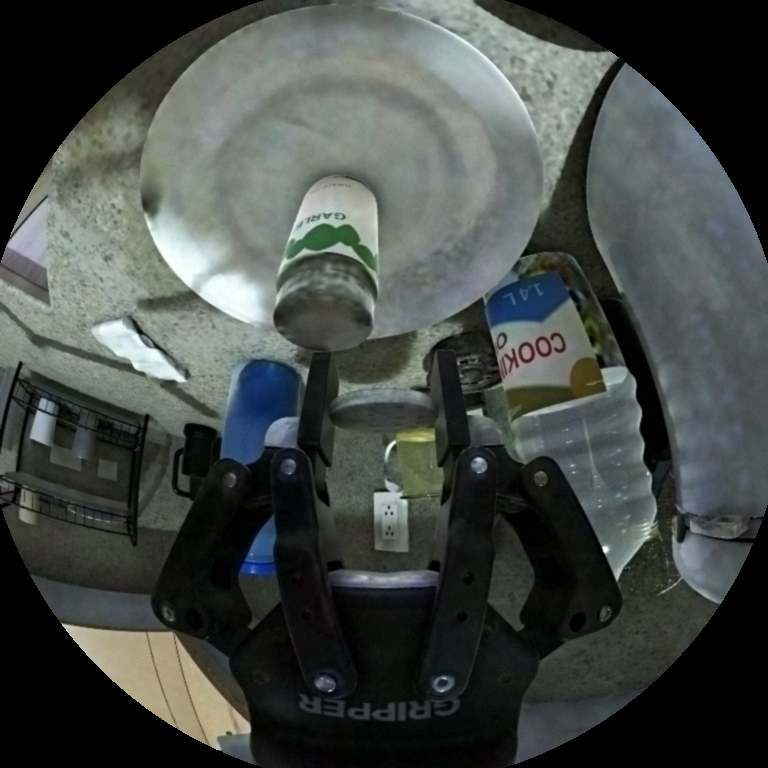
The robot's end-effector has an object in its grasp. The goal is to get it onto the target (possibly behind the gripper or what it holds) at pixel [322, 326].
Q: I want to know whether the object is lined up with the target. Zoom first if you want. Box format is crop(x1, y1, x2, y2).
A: crop(220, 170, 550, 500)
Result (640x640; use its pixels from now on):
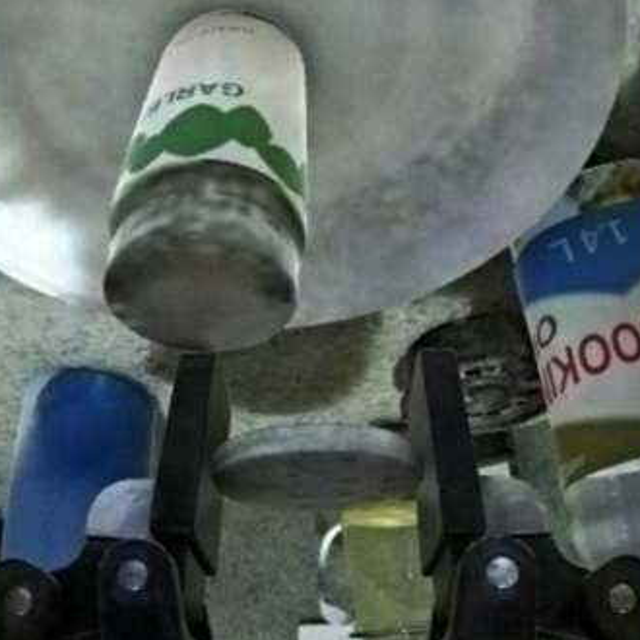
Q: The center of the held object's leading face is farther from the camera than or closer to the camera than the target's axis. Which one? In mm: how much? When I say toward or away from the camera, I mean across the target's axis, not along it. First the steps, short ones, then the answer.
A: Leading end at (317, 462), target at (199, 304)
Gap along the axis ≈ 33.2 mm
Pushed straight on, it lands at (313, 311)
Its miss has a component of 4.0 px farther from the camera
Scale that way ≈ 2.76 px/mm
Offset = 4.0 / 2.76 = 1.4 mm
Final answer: 1.4 mm farther
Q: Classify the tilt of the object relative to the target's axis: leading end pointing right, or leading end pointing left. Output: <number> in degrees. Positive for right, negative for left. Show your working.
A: Leading end at (317, 462)
10 mm back along its center line: (318, 514)
If it were straight, that would be at (318, 515)
The difference has a component of 0.7 px left
At about 5.59 px/mm, that's 0.7 / 5.59 = 0.1 mm
Its tail end leans asin(0.1 / 10) = 1° that way, so its leading end points right
Final answer: 1
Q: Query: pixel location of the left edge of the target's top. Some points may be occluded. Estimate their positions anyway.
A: (104, 303)
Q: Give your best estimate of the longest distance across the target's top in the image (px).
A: 196
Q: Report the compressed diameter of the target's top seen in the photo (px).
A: 115
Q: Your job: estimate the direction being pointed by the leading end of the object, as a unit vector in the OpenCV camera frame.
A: [-0.01, -0.91, 0.41]
